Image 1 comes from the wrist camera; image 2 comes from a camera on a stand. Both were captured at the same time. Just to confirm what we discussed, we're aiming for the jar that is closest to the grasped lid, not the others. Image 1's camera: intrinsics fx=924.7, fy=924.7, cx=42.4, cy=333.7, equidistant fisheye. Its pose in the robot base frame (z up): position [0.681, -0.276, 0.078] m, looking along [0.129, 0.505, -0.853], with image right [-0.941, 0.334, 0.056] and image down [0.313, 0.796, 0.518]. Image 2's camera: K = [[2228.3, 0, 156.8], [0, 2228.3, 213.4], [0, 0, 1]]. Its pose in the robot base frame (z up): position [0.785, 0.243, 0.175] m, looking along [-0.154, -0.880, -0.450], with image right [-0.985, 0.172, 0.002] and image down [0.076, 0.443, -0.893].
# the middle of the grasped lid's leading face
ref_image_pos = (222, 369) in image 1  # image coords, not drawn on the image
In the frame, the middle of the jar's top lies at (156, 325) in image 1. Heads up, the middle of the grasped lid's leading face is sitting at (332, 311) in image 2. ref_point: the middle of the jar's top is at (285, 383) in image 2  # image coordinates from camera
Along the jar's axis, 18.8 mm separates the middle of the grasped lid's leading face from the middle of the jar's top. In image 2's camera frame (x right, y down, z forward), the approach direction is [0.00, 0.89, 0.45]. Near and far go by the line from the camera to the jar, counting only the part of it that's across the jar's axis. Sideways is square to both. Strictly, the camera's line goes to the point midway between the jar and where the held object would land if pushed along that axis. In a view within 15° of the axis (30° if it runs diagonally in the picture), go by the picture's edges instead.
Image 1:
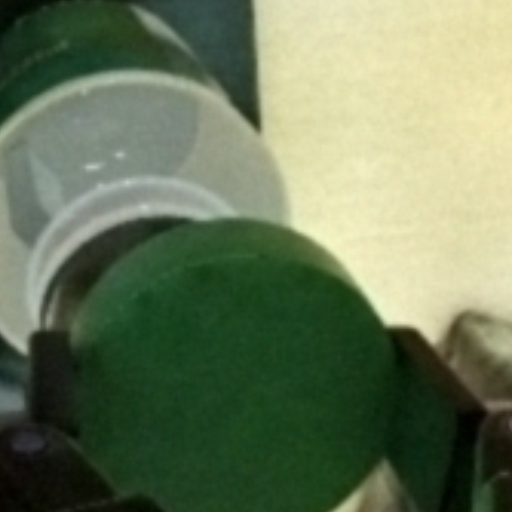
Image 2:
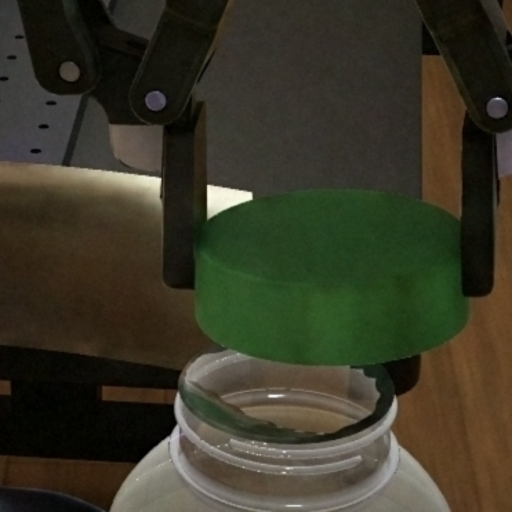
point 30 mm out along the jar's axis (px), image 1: (182, 411)
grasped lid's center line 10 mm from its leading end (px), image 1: (231, 394)
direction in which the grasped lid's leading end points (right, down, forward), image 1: [0.00, -0.42, 0.91]
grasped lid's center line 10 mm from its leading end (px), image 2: (331, 269)
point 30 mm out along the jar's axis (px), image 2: (289, 265)
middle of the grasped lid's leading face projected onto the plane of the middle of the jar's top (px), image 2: (329, 384)
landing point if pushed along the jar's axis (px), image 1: (202, 319)
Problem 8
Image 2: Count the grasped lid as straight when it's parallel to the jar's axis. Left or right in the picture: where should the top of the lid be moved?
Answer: Right
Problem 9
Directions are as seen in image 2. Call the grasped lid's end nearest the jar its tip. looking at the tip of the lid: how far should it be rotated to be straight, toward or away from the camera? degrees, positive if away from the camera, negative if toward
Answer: +7°
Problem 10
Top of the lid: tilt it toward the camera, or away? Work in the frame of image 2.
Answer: Toward
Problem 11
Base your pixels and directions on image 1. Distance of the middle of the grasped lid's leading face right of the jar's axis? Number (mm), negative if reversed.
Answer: +9
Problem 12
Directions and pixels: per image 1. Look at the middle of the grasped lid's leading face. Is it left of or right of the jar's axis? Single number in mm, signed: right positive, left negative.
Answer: +9
